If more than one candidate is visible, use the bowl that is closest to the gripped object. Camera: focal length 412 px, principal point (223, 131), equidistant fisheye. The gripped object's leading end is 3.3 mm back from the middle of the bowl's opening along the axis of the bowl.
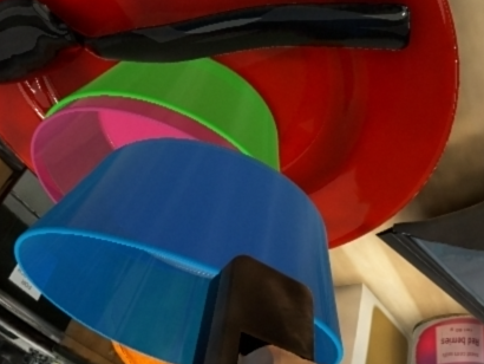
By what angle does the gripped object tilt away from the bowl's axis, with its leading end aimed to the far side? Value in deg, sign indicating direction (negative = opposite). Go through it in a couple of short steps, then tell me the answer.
If it were straight, the gripped object would be seen about 59° from end-on
It's seen about 58° from end-on
Its tail end leans 59 - 58 = 1° to the near side, so its leading end points to the far side
So: 1
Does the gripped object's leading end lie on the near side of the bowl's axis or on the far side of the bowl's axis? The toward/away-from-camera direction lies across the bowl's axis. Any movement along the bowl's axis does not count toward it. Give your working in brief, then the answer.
Leading end at (207, 220), bowl at (145, 209)
Gap along the axis ≈ 3.3 mm
Pushed straight in, it lands at (209, 213)
Its miss has a component of 21.2 px to the near side
Scale that way ≈ 1.19 px/mm
Offset = 21.2 / 1.19 = 17.8 mm
So: Near side
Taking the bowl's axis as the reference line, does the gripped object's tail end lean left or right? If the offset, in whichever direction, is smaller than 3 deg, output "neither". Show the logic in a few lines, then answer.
Leading end at (207, 220)
30 mm back along its center line: (184, 284)
If it were straight, that would be at (183, 284)
The difference has a component of 1.0 px right
At about 2.71 px/mm, that's 1.0 / 2.71 = 0.4 mm
Its tail end leans asin(0.4 / 30) = 1° that way, so its leading end points left
So: neither
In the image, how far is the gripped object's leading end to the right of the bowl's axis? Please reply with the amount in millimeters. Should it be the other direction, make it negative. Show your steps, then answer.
Leading end at (207, 220), bowl at (145, 209)
Gap along the axis ≈ 3.3 mm
Pushed straight in, it lands at (209, 213)
Its miss has a component of 60.4 px right
Scale that way ≈ 2.34 px/mm
Offset = 60.4 / 2.34 = 25.8 mm
So: 25.8
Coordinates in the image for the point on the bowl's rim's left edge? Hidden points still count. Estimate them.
(34, 156)
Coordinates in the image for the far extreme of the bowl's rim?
(132, 256)
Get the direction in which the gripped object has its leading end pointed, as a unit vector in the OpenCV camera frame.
[0.26, -0.67, 0.69]
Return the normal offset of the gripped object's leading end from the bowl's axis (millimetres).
31.4 mm
